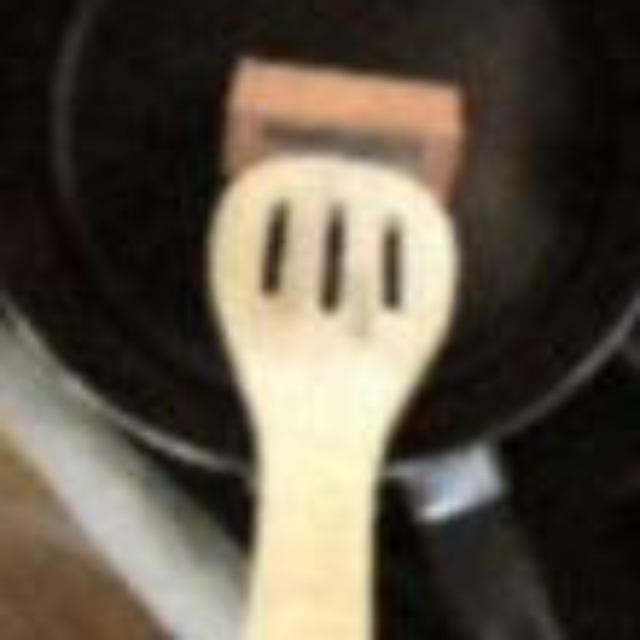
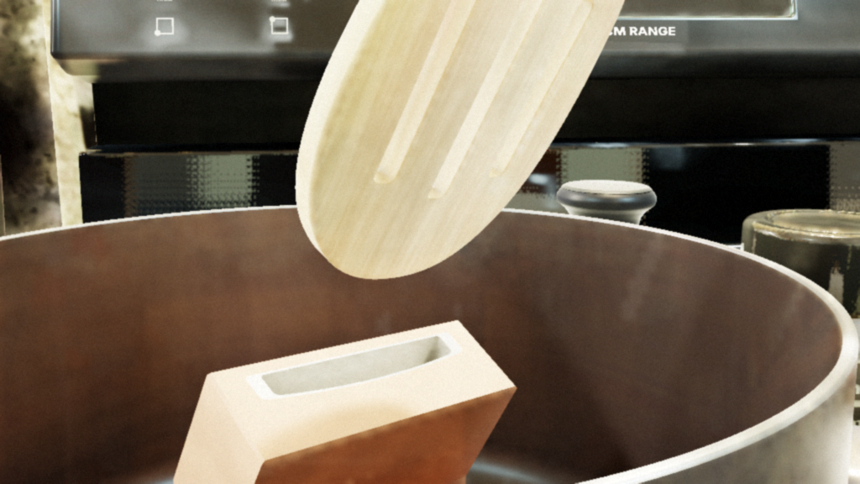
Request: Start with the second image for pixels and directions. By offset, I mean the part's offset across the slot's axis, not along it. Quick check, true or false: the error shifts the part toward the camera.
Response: False
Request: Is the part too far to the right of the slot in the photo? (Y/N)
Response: N
